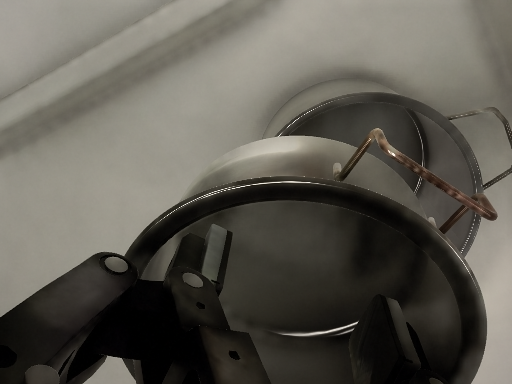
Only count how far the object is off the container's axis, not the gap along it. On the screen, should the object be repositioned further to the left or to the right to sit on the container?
It should be repositioned further to the right.
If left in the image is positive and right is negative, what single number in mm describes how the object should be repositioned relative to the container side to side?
-27.0 mm
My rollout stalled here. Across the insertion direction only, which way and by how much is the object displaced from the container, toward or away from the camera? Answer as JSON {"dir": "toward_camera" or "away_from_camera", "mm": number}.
{"dir": "toward_camera", "mm": 11.7}
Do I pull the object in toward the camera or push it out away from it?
Push it out away from the camera, 11.7 mm.
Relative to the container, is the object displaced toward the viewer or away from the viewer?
Toward the viewer
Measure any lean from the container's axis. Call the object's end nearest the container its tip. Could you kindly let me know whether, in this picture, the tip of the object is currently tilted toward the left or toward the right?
The tip is tilted toward the right.
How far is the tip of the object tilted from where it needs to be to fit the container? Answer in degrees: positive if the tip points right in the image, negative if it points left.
+9°
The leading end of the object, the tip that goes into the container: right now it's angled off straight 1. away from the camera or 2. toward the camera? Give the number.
2
